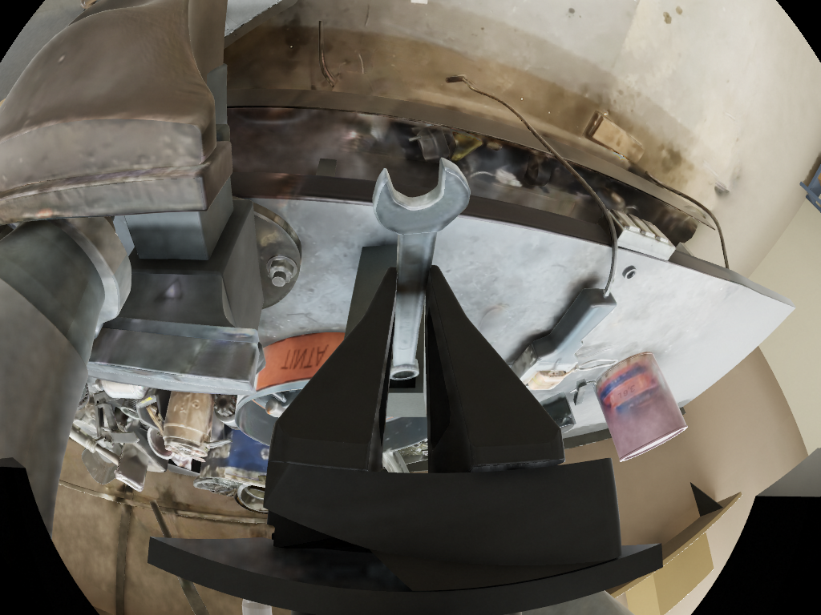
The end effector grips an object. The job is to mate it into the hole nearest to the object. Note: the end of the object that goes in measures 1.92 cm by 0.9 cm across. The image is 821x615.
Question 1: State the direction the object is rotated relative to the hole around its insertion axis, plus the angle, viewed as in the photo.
counterclockwise, 9°

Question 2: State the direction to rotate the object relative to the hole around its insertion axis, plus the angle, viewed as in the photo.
clockwise, 9°

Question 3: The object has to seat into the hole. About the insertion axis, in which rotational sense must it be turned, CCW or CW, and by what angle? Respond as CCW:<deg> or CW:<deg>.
CW:9

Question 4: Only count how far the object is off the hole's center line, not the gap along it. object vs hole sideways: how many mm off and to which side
2.9 mm, right

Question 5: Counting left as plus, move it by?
2.9 mm

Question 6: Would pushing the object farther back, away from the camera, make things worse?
Yes

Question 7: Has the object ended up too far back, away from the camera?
Yes

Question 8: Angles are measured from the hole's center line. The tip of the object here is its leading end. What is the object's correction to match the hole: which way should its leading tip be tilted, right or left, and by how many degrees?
Right, 6 degrees

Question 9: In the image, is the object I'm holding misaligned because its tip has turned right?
No

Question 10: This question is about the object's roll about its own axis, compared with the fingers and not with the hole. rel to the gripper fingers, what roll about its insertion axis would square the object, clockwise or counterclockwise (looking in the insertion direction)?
clockwise

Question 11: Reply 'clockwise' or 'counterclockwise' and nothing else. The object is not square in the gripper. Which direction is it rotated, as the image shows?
counterclockwise

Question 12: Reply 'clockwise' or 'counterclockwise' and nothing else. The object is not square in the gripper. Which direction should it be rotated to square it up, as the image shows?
clockwise

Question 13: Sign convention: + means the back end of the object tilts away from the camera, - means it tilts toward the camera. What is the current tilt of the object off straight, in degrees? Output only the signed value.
-12

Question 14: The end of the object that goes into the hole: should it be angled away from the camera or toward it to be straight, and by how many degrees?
Toward the camera, 12°

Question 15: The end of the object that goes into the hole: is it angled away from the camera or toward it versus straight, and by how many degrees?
Away from the camera, 12°
